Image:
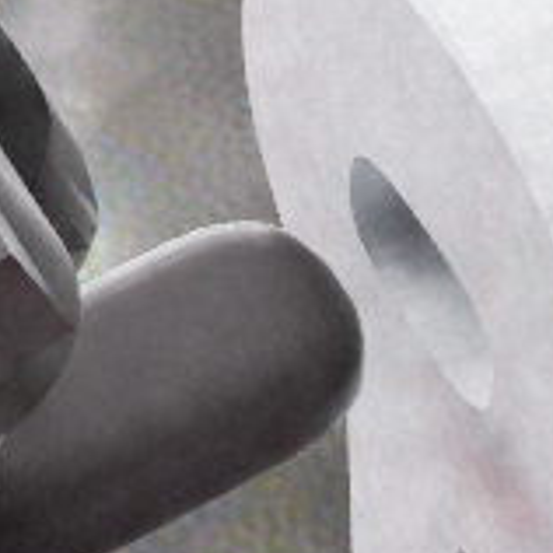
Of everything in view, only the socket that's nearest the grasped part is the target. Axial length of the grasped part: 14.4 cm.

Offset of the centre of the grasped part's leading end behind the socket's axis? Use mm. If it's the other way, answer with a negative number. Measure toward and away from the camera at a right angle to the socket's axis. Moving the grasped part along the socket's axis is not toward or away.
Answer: 2

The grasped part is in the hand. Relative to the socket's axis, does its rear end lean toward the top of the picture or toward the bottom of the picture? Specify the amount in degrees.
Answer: 3° down

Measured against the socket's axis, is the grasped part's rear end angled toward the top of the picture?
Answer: No

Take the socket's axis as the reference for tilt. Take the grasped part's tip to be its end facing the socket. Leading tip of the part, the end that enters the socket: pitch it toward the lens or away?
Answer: Away

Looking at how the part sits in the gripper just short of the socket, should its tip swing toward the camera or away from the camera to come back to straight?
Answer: Its tip should swing 2° away from the camera.

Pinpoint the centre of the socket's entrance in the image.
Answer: (419, 281)

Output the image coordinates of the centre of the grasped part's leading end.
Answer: (340, 292)

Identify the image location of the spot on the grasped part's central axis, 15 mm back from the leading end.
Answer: (166, 383)

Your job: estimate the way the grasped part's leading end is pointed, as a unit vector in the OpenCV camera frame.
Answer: [0.83, -0.44, 0.34]

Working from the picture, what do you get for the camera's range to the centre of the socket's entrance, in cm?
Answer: 19.7 cm

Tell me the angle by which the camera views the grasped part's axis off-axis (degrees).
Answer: 75

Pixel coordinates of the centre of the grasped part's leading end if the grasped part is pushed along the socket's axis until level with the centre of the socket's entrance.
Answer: (401, 265)
